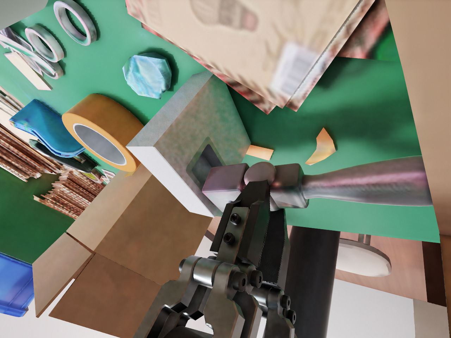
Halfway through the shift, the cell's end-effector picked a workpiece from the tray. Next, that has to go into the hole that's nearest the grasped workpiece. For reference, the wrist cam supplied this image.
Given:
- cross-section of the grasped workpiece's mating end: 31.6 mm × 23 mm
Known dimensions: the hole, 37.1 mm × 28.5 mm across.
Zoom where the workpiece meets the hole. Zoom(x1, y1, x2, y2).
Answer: zoom(140, 78, 400, 338)
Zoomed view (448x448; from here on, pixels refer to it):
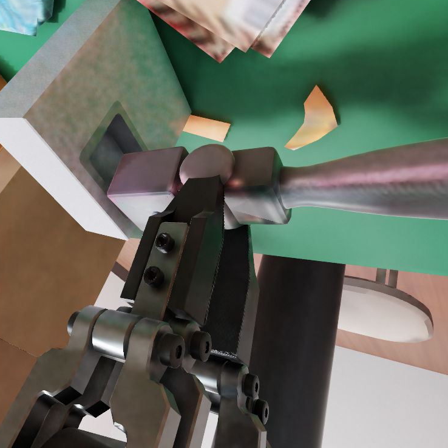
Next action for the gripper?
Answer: Tilt the workpiece's tail end 9° down in the image, pivoting on its leading end. Shift the workpiece 14.0 mm up in the image and 2.5 mm closer to the camera. Then slide it straight in.
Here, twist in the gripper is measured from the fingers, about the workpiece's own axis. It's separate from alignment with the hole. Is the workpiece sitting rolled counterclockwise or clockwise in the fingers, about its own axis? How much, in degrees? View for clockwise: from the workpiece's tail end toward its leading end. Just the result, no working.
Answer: Counterclockwise, 1°
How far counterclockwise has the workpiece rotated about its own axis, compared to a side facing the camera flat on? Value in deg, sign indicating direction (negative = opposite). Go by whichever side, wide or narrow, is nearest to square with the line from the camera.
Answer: -36
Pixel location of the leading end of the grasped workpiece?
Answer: (131, 193)
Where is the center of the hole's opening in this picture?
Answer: (122, 161)
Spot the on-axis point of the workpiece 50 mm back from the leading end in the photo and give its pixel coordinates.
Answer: (238, 187)
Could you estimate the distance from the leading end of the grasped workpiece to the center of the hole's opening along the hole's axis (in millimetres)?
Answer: 5.6 mm
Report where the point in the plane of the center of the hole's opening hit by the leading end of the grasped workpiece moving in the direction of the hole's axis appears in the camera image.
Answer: (122, 192)
